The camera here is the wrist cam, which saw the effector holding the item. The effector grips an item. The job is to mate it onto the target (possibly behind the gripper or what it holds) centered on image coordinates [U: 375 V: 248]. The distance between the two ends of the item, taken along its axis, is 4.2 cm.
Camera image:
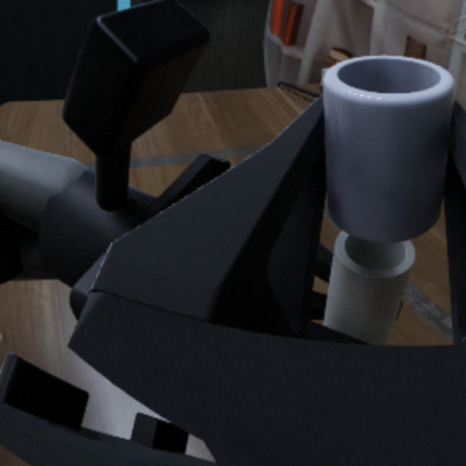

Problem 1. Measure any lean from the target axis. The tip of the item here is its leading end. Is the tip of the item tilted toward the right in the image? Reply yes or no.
yes
